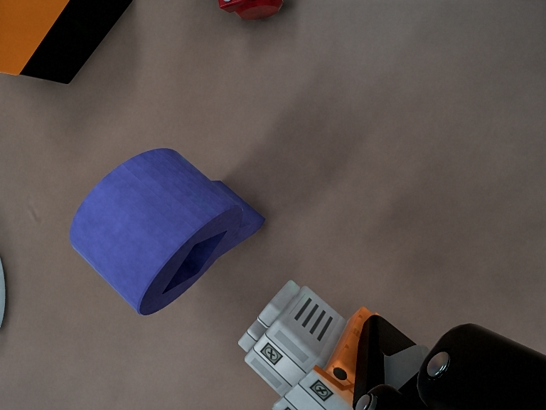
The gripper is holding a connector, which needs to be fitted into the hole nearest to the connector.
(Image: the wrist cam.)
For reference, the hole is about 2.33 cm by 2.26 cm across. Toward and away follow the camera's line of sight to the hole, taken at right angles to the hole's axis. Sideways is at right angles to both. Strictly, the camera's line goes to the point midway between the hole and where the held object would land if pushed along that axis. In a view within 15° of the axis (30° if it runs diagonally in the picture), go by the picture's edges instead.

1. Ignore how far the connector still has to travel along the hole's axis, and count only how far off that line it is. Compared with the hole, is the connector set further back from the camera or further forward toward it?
Further forward

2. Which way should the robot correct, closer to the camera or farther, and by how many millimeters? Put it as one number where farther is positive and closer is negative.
+6.9 mm

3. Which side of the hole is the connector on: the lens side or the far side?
the lens side

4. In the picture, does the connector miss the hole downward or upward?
It misses upward in the picture.

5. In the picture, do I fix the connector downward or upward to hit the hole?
Fix it downward in the picture.

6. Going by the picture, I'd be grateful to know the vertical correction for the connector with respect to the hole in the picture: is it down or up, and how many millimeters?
Down, 3.0 mm
